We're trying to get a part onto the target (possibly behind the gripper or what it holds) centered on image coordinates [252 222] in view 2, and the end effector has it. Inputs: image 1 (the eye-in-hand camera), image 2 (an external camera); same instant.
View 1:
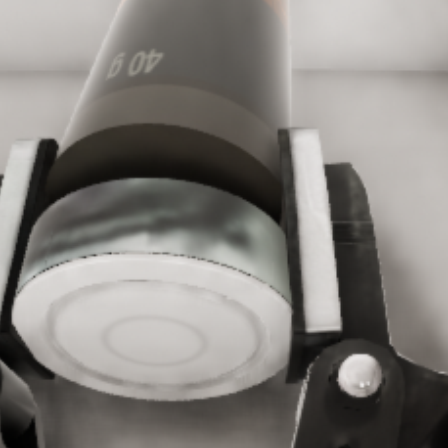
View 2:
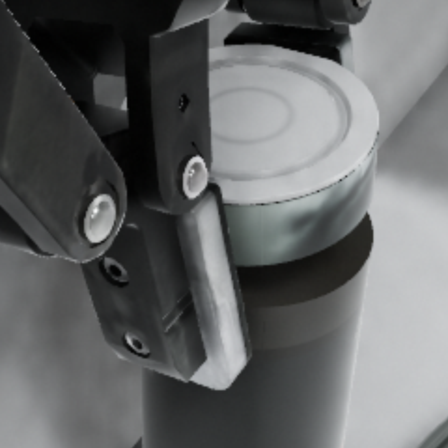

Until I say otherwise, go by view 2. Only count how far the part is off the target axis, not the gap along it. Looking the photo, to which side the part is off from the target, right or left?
Left

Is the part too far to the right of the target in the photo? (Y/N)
N

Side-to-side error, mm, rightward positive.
-1 mm

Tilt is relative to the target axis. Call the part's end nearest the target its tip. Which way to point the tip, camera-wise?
Toward the camera.

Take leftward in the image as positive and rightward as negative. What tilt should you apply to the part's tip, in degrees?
3°
